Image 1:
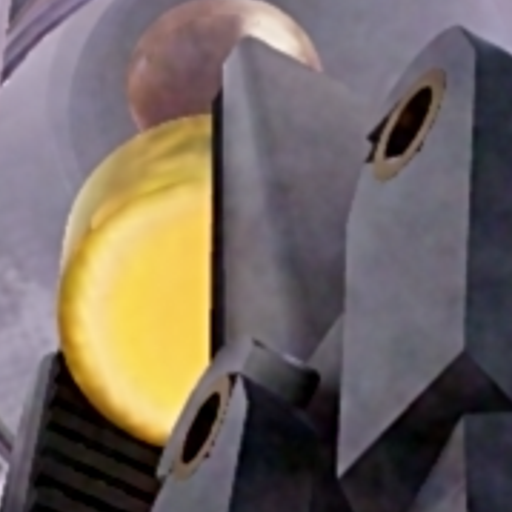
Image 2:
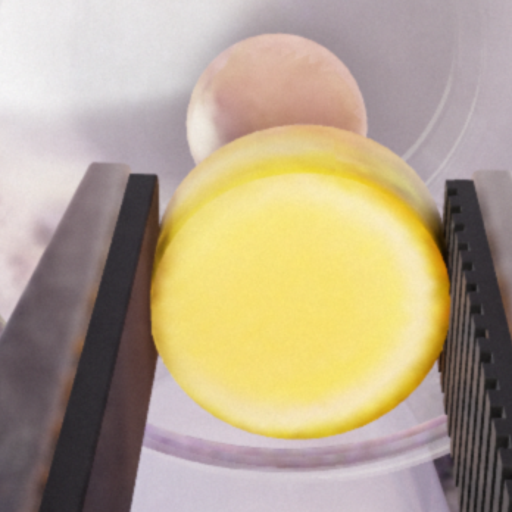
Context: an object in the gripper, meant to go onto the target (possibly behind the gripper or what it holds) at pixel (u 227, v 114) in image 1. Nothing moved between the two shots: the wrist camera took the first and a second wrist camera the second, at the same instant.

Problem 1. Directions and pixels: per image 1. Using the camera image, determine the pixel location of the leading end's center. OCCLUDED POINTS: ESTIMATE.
(214, 252)
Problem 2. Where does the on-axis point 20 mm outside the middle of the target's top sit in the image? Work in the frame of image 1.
(235, 194)
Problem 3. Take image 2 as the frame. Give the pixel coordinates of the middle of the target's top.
(280, 143)
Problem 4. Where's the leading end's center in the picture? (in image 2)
(301, 254)
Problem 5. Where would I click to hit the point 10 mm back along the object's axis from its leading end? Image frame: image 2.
(299, 292)
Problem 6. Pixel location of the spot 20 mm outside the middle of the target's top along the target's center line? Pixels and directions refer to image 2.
(284, 197)
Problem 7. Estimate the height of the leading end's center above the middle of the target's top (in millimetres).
31.7
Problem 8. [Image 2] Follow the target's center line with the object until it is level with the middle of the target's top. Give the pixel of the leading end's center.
(292, 160)
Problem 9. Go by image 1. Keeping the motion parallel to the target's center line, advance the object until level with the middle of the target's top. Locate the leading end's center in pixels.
(204, 116)
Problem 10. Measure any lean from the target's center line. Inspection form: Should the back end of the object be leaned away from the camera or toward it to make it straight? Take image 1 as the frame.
The back end should be leaned 3° away from the camera.
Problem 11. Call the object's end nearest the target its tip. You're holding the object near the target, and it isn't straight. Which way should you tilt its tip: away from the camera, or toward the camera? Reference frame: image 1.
toward
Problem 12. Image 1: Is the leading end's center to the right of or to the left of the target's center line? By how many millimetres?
2.9 mm left
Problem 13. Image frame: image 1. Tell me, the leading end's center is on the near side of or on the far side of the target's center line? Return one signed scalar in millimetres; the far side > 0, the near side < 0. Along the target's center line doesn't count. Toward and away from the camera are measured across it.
0.0
